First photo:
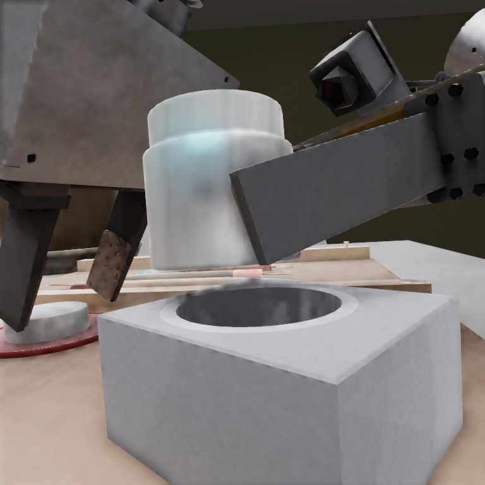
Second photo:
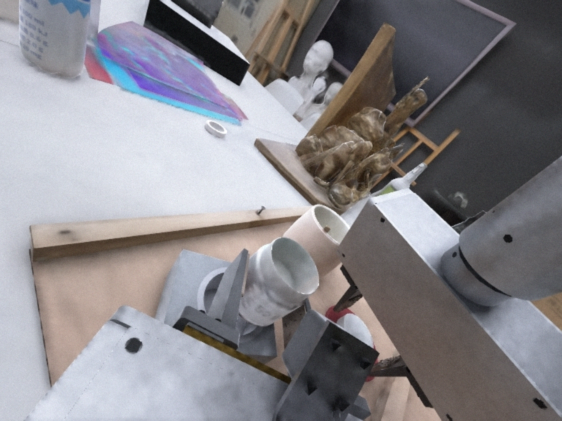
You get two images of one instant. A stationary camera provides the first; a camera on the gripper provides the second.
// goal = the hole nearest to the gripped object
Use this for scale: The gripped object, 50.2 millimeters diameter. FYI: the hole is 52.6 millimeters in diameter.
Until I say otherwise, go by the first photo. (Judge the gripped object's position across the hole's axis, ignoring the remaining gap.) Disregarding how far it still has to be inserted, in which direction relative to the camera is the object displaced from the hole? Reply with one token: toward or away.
away
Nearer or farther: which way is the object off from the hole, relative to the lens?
Farther
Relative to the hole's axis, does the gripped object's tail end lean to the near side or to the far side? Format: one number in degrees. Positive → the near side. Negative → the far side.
-4
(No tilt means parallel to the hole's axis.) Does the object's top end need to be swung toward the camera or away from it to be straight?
The top end needs to be swung toward the camera.
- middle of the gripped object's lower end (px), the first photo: x=227, y=263
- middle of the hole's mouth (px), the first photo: x=258, y=303
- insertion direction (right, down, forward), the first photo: [0.06, 1.00, 0.07]
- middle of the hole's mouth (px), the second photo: x=235, y=300
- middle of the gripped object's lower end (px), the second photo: x=255, y=294
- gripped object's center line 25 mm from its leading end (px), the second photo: x=274, y=280
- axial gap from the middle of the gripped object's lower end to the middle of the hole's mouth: 13 mm
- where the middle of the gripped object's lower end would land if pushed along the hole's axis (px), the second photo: x=248, y=301
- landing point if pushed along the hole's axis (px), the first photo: x=229, y=300
